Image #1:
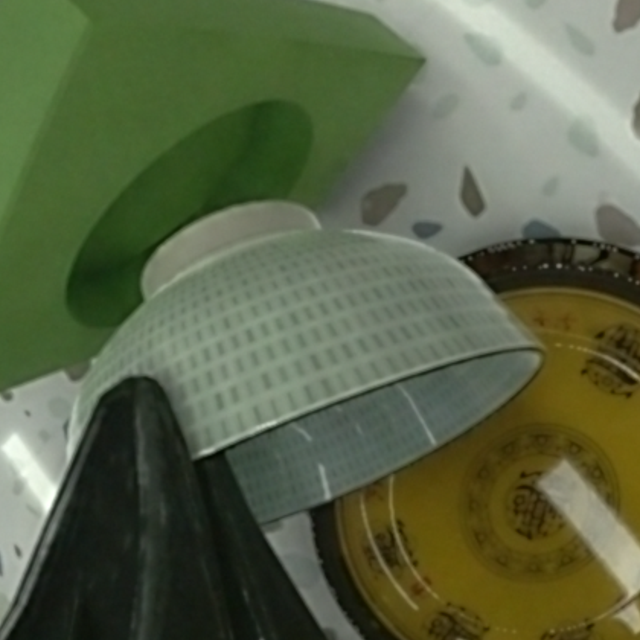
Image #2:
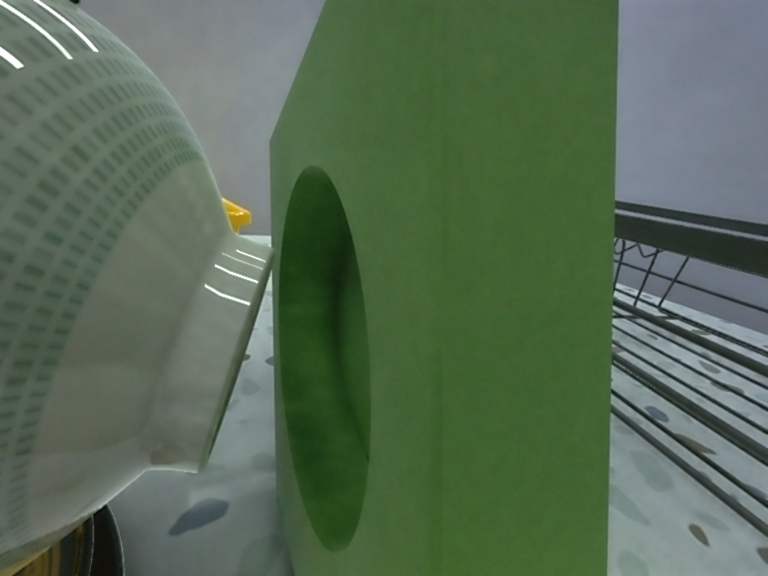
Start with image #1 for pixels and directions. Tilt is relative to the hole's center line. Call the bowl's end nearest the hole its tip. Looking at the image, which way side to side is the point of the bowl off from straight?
Right
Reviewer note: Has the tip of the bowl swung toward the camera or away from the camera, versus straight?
The tip has swung 10° away from the camera.
